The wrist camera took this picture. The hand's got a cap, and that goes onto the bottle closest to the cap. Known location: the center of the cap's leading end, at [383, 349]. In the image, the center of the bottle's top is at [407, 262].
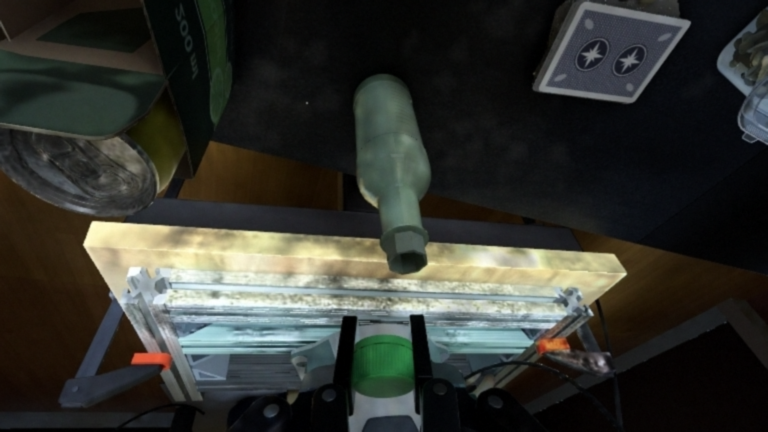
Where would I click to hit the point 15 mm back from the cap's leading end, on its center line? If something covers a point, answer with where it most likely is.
[384, 385]
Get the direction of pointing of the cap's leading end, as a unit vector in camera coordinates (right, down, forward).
[-0.02, -0.70, 0.72]
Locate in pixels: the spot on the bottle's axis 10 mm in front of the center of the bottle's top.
[410, 279]
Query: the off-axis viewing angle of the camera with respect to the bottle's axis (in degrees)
54.8 degrees
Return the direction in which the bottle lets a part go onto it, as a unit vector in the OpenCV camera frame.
[-0.09, -0.72, 0.69]
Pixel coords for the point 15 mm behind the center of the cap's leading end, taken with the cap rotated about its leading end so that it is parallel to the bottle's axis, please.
[387, 386]
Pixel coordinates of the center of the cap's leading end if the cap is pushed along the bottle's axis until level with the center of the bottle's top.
[376, 269]
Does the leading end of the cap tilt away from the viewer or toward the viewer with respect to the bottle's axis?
away
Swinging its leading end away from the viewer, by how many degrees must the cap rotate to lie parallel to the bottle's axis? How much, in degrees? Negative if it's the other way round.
-2.7
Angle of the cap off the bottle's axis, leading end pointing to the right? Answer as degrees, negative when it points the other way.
3.4
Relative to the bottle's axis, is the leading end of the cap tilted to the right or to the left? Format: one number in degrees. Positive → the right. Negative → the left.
3.4
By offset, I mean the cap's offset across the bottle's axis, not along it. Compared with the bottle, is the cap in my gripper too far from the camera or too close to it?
It's too far from the camera.
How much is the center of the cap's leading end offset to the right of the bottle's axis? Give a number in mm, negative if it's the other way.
-16
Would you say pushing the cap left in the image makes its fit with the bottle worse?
Yes
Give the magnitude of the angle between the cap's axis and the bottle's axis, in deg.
4.4 degrees
